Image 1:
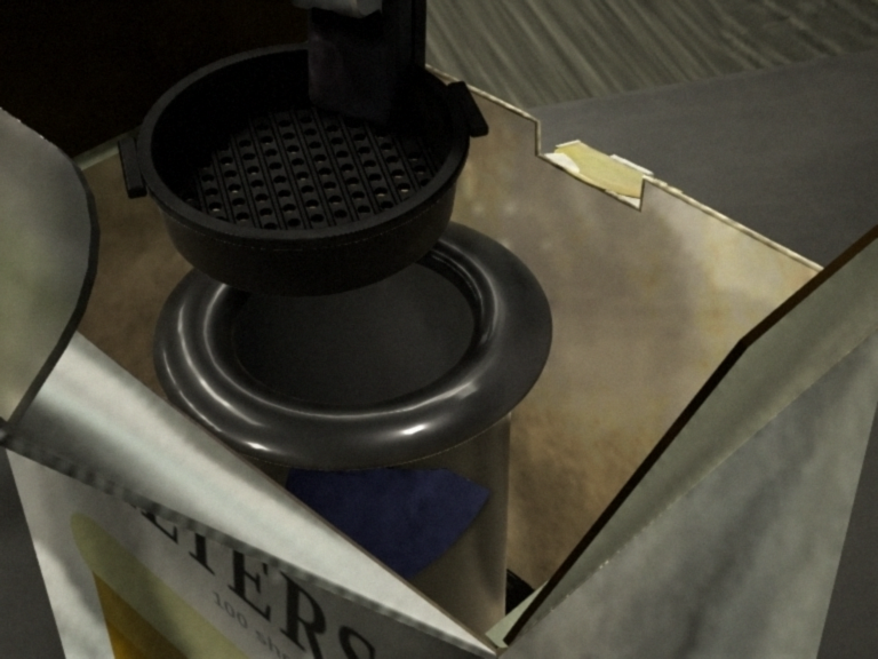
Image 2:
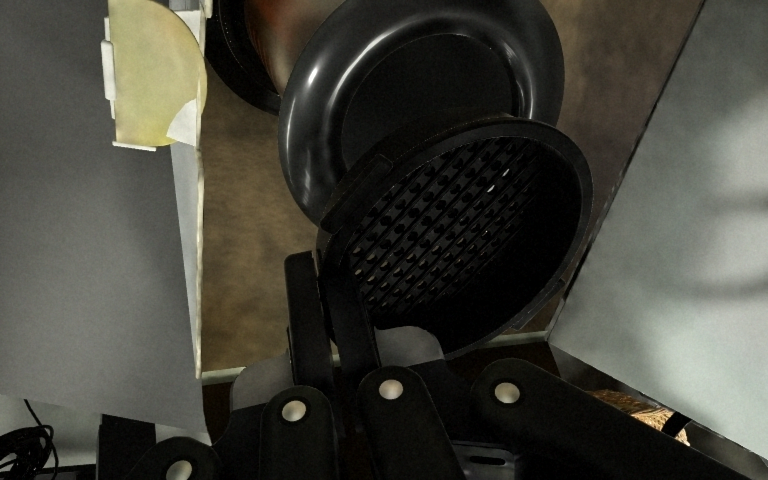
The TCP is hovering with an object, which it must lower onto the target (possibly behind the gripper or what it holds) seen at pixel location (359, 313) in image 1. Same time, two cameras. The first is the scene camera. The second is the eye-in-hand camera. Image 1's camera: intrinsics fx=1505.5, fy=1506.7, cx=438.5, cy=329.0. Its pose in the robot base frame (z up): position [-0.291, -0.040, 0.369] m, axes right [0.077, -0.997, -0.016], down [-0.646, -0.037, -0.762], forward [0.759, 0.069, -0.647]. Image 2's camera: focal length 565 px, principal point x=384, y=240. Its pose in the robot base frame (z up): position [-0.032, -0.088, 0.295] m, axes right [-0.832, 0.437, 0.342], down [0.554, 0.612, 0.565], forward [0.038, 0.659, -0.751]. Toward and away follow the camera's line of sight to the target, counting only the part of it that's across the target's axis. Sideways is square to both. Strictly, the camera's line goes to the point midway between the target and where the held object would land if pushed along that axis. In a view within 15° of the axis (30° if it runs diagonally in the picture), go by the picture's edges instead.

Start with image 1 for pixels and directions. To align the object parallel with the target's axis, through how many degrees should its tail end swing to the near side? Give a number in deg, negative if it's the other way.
0
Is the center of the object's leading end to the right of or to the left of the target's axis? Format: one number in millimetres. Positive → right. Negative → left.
-8.7
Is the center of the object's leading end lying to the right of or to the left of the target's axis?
left
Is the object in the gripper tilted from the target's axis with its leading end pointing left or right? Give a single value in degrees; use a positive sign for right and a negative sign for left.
1
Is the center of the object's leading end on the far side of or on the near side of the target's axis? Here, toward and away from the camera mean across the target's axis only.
far side
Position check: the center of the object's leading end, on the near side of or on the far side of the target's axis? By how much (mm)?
far side, 16.0 mm
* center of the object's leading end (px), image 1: x=308, y=200
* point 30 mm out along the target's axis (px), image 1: x=351, y=194
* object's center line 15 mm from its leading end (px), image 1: x=302, y=138
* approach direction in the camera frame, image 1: [0.02, 0.76, 0.65]
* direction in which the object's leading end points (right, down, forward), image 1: [0.03, 0.76, 0.65]
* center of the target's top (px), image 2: x=434, y=129
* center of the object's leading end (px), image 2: x=433, y=223
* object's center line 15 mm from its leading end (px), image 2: x=459, y=258
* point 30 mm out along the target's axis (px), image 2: x=489, y=184
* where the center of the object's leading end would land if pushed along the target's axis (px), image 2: x=407, y=187
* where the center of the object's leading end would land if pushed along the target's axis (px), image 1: x=314, y=268
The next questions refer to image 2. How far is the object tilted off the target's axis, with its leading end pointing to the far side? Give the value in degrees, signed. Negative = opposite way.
-1
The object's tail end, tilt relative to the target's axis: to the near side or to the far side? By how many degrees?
far side, 1 degree
